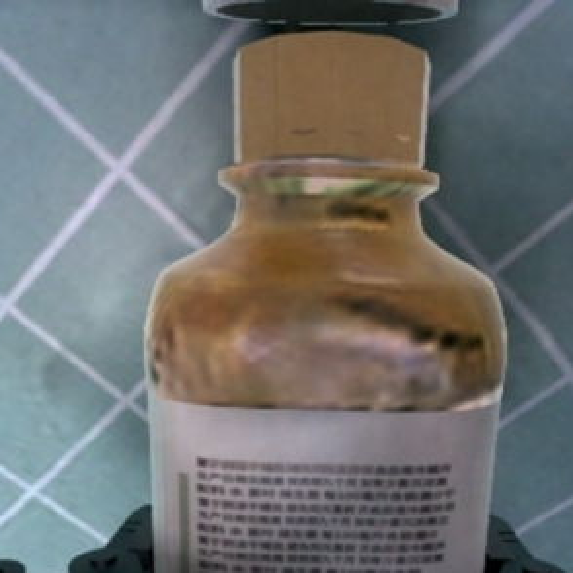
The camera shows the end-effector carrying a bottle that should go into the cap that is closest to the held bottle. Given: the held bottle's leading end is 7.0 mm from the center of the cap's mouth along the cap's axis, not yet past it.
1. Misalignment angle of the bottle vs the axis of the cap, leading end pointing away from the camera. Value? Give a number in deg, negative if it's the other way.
12.8
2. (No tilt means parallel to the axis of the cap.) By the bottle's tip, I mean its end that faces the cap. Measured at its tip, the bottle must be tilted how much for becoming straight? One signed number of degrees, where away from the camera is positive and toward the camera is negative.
-12.8°
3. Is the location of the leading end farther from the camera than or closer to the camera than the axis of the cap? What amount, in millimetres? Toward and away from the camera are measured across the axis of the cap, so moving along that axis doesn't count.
Unclear from this view: somewhere between 1.0 mm closer and 12.0 mm farther. A closer look or another angle would help.
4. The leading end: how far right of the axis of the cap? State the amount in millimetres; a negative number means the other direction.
0.6
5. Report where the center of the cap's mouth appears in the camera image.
[329, 13]
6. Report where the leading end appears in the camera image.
[331, 63]
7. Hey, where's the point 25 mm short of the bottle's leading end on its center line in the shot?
[327, 207]
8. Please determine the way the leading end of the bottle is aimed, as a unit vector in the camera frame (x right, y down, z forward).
[0.02, -0.96, -0.27]
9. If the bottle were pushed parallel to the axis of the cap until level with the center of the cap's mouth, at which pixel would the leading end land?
[332, 17]
